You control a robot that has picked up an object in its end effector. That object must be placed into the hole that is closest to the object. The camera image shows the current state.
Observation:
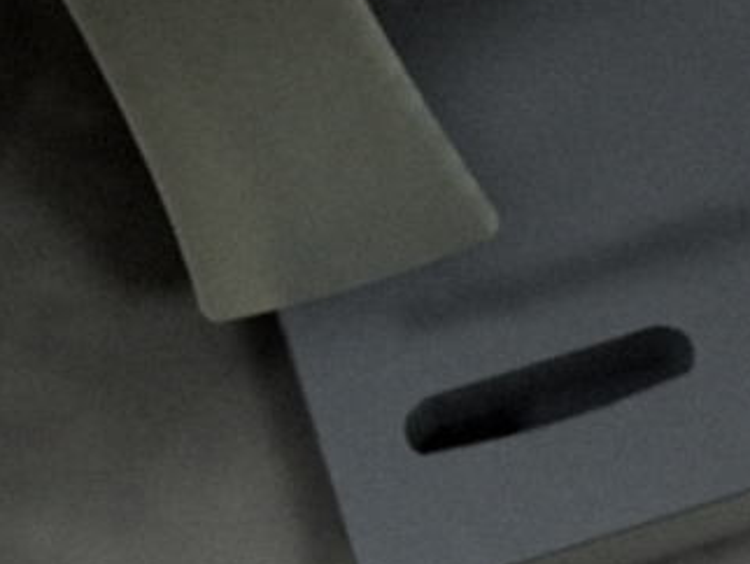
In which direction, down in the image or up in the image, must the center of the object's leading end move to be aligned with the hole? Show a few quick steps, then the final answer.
Lower end at (351, 267), hole at (549, 391)
Gap along the axis ≈ 15.9 mm
Pushed straight in, it lands at (376, 320)
Its miss has a component of 69.7 px up in the image
Scale that way ≈ 19.62 px/mm
Offset = 69.7 / 19.62 = 3.6 mm
Final answer: Down
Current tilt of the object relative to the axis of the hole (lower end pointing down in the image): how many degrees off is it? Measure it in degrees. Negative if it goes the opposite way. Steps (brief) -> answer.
Lower end at (351, 267)
50 mm back along its center line: (234, 66)
If it were straight, that would be at (241, 30)
The difference has a component of 35.5 px down in the image
At about 27.43 px/mm, that's 35.5 / 27.43 = 1.3 mm
Its tail end leans asin(1.3 / 50) = 1° that way, so its lower end points up in the image
Final answer: -1
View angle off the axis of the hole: 8°
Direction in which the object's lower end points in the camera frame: [-0.05, 0.16, 0.99]
